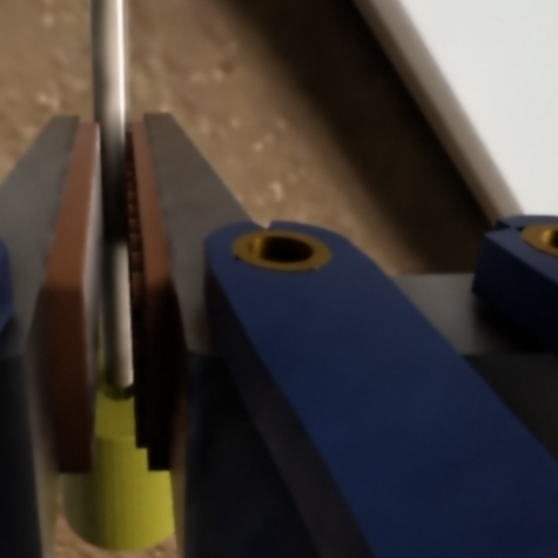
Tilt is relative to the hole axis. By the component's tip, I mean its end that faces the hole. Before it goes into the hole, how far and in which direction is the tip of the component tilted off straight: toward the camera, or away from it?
4.9° toward the camera

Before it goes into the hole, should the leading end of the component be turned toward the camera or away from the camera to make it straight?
away
